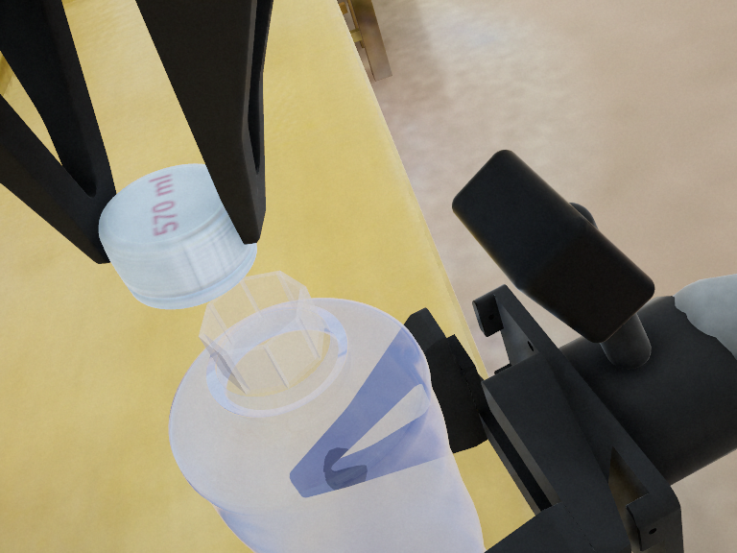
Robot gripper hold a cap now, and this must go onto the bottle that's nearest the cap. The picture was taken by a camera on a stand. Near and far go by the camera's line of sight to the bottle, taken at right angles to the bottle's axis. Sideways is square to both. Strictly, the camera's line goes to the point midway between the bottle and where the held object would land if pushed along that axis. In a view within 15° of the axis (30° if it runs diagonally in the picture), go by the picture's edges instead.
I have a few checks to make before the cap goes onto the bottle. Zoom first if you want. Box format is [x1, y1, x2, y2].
[60, 110, 350, 400]
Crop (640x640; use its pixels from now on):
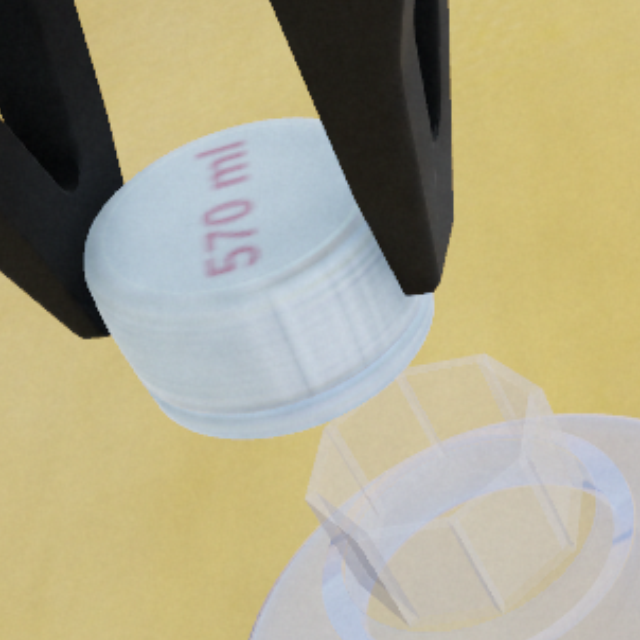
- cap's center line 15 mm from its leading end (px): [246, 230]
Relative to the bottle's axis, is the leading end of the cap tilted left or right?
left
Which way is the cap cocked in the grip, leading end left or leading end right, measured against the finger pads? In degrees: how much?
0°
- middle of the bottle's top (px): [423, 442]
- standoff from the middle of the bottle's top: 10 mm
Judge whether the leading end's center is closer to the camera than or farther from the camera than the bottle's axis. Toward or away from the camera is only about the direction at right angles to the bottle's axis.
farther
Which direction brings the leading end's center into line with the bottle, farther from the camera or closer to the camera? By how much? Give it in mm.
closer, 14 mm
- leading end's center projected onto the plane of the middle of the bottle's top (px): [331, 401]
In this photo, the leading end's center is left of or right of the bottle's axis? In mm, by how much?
left, 7 mm
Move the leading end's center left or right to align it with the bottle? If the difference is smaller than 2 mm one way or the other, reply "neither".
right
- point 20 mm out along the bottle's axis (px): [349, 307]
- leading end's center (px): [293, 337]
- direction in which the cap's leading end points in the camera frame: [0.17, 0.72, 0.67]
